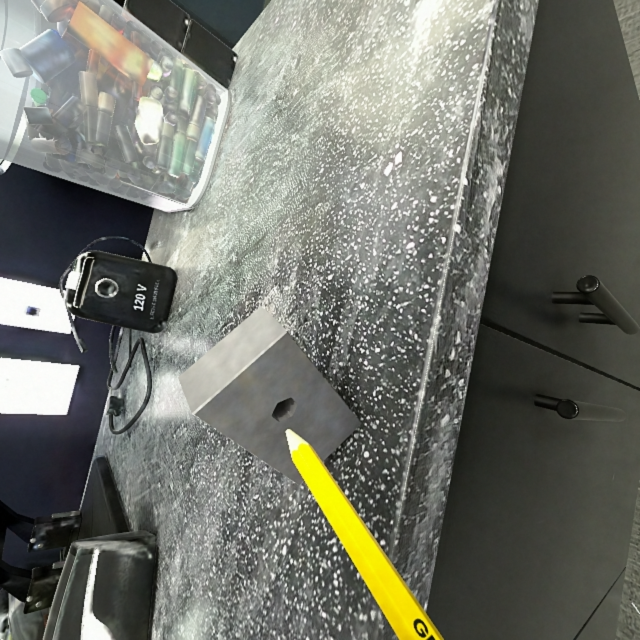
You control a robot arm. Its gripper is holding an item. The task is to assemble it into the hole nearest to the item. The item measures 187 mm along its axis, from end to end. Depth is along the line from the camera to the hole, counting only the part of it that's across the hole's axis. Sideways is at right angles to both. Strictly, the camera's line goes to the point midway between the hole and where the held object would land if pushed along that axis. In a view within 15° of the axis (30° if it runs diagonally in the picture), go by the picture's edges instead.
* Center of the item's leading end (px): (287, 430)
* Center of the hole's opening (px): (285, 409)
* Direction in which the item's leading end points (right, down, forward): [-0.50, -0.41, 0.76]
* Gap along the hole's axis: 11 mm
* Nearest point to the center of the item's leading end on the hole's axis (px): (298, 428)
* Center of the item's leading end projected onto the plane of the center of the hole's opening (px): (274, 411)
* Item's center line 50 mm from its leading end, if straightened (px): (384, 570)
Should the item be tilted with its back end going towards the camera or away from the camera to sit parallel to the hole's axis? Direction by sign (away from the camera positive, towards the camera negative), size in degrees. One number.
+0.8
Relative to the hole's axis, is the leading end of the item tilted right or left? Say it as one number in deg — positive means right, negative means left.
+1.5
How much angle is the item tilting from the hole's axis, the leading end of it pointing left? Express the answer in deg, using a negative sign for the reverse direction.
-1.5
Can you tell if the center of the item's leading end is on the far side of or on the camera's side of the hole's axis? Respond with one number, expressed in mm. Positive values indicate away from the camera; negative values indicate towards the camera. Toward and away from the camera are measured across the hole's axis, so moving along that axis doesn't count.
-3
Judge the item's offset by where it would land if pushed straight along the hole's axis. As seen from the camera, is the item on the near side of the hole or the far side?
near
